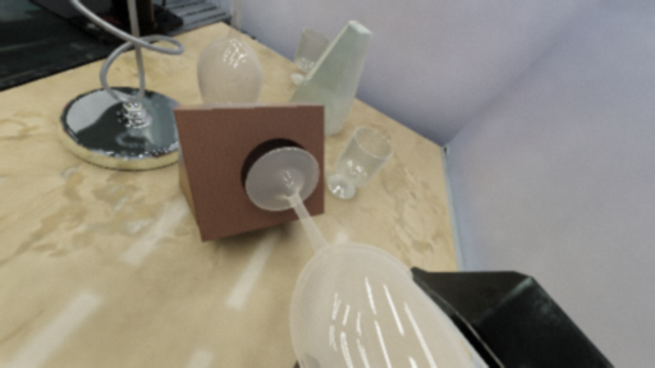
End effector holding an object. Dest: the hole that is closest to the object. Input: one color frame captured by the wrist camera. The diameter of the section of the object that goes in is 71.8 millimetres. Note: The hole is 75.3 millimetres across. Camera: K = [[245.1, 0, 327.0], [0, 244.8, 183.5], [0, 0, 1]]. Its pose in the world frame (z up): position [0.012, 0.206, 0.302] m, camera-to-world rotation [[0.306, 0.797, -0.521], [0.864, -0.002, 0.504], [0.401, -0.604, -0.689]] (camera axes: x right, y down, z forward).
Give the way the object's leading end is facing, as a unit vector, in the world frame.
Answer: [-0.95, -0.01, -0.32]

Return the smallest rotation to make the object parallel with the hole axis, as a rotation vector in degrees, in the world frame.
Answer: [1, -15, -2]

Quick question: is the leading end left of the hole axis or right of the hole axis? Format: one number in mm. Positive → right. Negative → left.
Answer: 0.0

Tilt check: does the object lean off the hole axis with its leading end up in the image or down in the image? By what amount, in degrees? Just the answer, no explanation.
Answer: up, 15°

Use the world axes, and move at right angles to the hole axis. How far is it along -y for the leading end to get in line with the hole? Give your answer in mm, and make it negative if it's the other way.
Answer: 0.0

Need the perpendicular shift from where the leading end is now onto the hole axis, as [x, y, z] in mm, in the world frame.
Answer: [0.0, 0.0, 0.0]

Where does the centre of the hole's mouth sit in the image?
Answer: (279, 175)

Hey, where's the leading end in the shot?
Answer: (284, 179)

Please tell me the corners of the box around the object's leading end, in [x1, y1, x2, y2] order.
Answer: [245, 146, 318, 208]

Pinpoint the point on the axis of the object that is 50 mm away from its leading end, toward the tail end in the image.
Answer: (302, 213)

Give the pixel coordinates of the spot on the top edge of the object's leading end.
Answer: (284, 146)

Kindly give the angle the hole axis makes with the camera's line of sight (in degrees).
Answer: 24°

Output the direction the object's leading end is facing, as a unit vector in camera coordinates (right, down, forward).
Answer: [-0.43, -0.56, 0.71]

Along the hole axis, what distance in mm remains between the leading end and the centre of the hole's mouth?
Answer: Hard to tell from this far: probably 0 to 24 mm. A closer look would help.

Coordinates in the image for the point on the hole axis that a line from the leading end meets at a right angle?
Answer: (284, 180)

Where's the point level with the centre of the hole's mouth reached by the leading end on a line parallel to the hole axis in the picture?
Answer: (279, 175)
